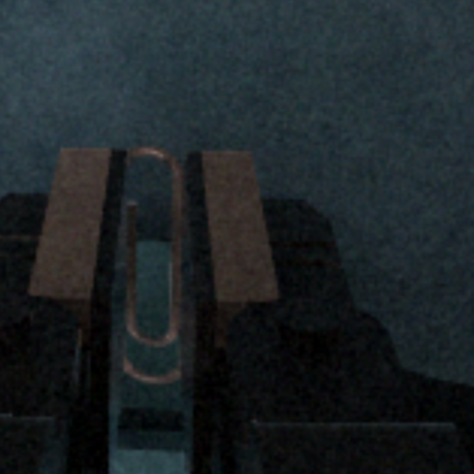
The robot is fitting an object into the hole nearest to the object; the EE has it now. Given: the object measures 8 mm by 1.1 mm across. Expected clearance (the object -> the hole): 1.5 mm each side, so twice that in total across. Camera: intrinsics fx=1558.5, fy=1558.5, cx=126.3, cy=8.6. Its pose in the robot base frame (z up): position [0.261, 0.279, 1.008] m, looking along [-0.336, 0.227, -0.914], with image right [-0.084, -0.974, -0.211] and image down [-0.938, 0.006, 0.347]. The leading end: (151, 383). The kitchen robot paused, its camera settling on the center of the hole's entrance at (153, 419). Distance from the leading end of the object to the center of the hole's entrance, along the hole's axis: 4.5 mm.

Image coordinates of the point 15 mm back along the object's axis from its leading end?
(153, 261)

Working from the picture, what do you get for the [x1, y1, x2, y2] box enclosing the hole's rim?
[102, 407, 203, 432]

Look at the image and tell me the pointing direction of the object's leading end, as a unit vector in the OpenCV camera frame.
[0.00, 0.93, 0.36]

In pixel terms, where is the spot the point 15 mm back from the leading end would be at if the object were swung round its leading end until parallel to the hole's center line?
(140, 260)

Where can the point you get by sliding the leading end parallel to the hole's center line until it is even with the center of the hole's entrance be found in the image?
(154, 419)

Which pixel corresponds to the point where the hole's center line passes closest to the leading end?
(149, 384)

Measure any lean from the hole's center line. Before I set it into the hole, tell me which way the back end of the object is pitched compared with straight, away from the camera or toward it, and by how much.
Toward the camera by 2°

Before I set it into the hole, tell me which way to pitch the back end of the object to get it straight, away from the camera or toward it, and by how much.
Away from the camera by 2°

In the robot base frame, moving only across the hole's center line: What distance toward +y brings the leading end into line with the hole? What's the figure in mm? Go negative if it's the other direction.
0.2

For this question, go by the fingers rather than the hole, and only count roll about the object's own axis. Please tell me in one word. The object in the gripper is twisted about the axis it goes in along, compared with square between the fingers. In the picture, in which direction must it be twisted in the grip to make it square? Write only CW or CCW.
CCW

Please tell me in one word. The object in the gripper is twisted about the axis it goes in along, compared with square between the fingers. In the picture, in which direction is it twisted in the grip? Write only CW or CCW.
CW

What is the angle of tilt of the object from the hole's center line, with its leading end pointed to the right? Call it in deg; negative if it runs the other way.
-5

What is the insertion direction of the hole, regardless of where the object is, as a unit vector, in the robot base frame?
[-1.00, 0.00, 0.00]

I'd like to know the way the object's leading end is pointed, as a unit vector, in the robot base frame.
[-1.00, 0.09, -0.01]

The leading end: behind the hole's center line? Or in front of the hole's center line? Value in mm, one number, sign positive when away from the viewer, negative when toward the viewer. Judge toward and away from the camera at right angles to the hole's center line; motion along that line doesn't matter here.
0.0

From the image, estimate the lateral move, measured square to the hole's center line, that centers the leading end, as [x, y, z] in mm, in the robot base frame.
[0.0, 0.2, 0.1]
